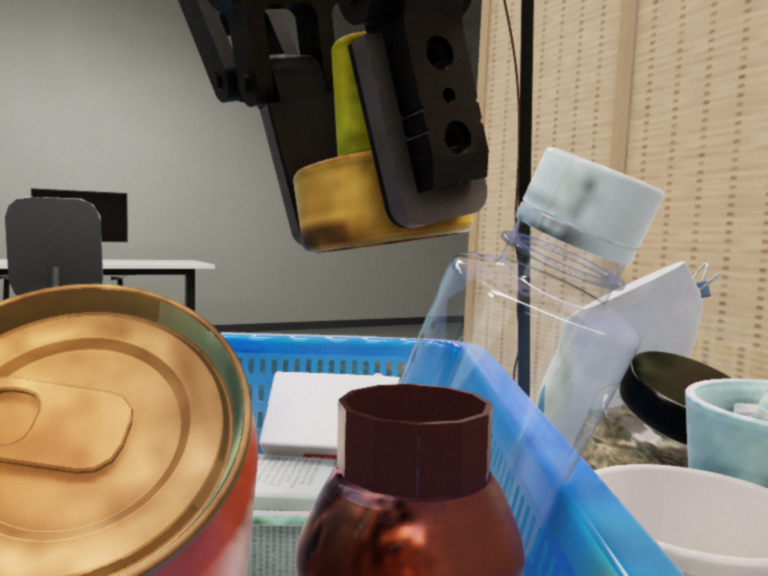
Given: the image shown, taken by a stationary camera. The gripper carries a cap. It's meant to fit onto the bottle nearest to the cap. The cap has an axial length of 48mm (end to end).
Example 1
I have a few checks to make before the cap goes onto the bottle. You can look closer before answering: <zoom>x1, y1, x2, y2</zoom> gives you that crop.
<zoom>210, 170, 520, 480</zoom>
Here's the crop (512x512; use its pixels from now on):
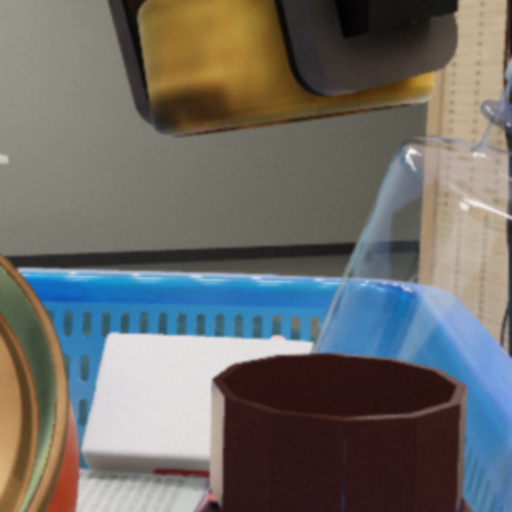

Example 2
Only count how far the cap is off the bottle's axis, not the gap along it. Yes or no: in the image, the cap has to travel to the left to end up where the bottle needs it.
No

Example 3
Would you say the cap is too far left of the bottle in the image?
Yes

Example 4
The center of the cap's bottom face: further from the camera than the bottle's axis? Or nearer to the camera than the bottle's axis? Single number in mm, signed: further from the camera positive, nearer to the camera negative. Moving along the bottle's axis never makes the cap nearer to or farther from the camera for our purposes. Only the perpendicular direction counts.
9.5

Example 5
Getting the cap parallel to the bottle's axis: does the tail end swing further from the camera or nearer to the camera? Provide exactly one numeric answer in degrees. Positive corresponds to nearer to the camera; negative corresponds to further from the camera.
1

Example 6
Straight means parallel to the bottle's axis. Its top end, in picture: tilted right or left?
left

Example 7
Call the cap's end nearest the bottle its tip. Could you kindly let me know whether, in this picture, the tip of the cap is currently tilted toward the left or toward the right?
The tip is tilted toward the right.

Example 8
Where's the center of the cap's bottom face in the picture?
(295, 120)

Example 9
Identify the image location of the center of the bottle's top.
(339, 382)

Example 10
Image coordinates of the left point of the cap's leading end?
(157, 139)

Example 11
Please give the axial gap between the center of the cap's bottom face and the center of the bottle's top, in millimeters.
36.0

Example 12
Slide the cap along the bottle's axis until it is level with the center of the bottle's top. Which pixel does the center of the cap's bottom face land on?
(289, 364)

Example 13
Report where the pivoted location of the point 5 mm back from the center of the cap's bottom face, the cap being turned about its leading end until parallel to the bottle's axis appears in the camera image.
(296, 85)
